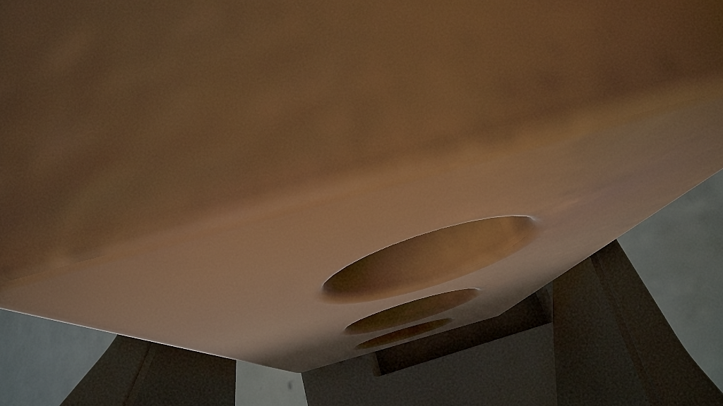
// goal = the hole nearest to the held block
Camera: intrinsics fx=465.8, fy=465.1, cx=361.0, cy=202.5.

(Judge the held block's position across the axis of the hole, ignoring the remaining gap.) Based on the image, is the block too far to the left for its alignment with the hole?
Yes
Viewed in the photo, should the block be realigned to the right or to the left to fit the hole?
Right
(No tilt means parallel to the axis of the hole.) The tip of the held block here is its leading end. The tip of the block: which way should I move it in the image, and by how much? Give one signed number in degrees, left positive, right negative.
-9°
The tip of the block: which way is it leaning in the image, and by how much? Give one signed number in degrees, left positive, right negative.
9°
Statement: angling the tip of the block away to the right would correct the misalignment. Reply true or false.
true
